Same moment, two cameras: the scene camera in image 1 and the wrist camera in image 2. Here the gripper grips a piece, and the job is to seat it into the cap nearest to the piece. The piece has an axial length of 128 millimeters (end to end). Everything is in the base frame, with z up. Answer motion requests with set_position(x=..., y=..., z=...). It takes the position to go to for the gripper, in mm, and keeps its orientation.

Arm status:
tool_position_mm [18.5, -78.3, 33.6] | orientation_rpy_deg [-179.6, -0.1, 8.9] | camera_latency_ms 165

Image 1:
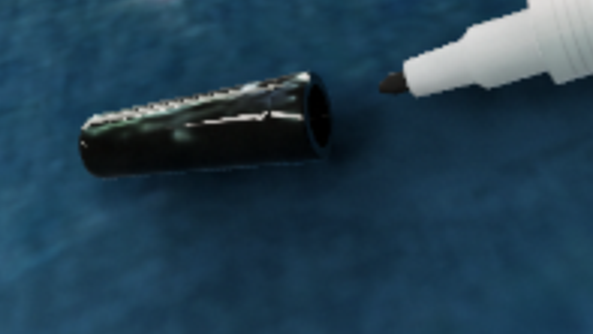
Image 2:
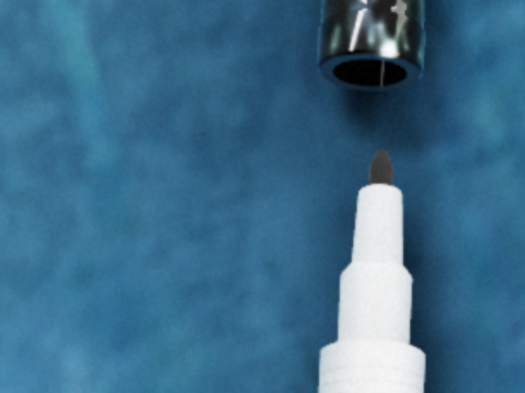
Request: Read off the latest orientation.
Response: [-179.6, -0.1, 8.9]
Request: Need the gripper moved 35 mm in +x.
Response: set_position(x=53.5, y=-78.3, z=33.6)
